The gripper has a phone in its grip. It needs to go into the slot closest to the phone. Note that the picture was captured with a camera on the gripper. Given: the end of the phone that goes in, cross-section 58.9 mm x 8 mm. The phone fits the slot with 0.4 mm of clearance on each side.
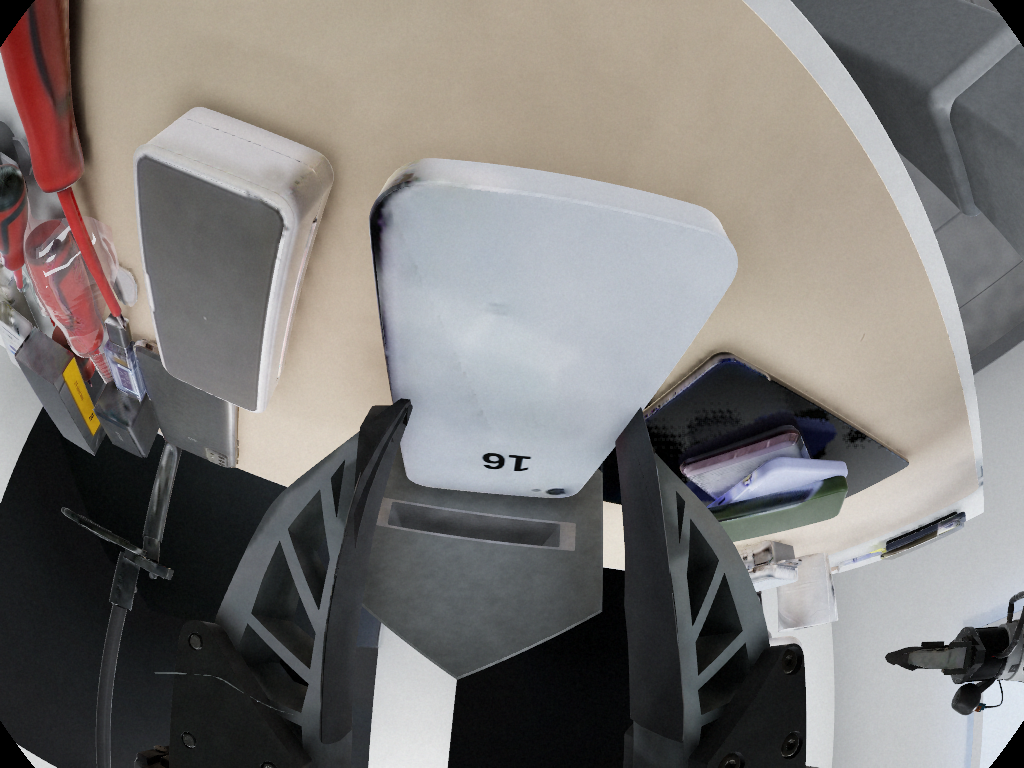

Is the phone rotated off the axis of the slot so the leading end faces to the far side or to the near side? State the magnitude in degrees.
0°
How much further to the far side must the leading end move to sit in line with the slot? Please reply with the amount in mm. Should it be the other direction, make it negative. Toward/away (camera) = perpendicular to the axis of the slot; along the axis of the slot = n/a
-16.1
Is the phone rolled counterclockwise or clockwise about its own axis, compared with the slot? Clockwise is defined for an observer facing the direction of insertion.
counterclockwise
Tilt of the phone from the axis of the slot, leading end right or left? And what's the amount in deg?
1° left
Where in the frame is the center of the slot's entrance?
(474, 526)
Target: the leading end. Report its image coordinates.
(491, 483)
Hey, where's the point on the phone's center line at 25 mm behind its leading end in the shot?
(500, 454)
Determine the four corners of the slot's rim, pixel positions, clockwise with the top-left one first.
(392, 501), (560, 523), (559, 547), (387, 524)
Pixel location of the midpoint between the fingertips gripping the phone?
(517, 396)
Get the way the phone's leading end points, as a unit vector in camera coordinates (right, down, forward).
[-0.14, 0.56, 0.81]
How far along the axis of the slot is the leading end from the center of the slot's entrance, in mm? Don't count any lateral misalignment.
2.4 mm
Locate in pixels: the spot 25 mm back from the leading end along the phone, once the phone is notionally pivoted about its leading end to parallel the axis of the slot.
(499, 453)
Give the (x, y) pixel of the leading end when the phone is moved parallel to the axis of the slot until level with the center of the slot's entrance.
(491, 485)
